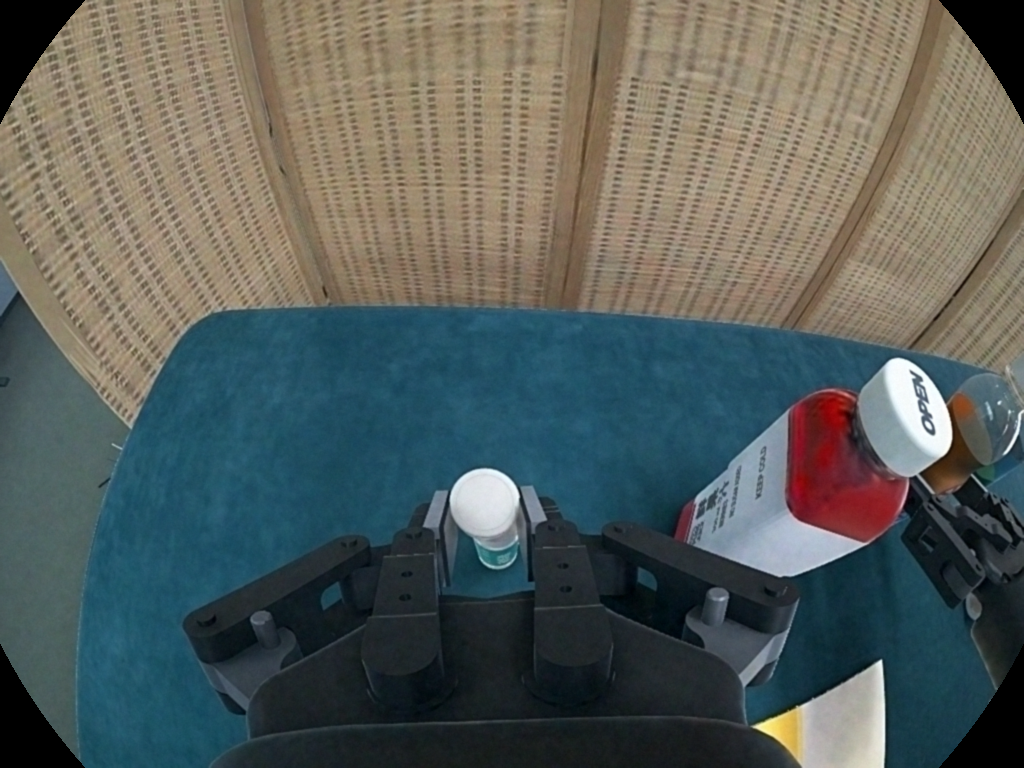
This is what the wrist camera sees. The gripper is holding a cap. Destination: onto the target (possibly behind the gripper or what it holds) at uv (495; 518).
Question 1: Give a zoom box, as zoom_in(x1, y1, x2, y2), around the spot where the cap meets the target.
zoom_in(430, 460, 540, 570)
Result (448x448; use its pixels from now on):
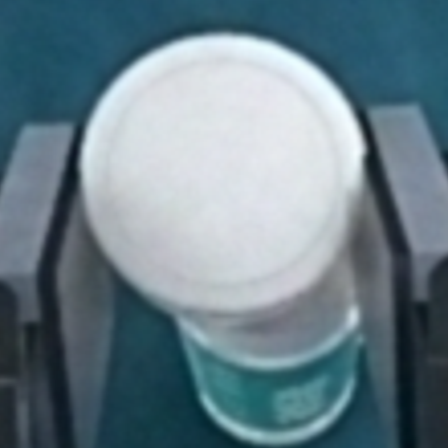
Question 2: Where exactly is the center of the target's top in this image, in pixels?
[267, 238]
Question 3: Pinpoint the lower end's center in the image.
[225, 206]
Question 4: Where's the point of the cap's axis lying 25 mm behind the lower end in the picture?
[223, 173]
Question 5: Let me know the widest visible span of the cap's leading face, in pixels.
247 px
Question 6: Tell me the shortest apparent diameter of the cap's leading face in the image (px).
239 px
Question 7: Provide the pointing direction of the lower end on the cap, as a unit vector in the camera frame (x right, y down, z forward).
[-0.06, 0.42, 0.91]
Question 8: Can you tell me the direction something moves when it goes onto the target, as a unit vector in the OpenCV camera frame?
[-0.02, 0.57, 0.82]
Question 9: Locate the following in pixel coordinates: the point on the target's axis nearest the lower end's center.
[264, 205]
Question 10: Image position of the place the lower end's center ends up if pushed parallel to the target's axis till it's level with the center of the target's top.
[230, 238]
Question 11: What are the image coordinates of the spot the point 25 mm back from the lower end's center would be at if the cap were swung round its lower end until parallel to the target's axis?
[212, 126]
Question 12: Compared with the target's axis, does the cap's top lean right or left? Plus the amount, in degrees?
right, 1.1°
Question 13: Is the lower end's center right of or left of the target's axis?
left
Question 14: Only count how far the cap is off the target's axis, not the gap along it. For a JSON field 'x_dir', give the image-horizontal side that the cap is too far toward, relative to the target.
left
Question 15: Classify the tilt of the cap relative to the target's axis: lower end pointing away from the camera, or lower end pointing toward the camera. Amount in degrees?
away, 10.0°
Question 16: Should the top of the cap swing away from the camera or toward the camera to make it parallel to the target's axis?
away
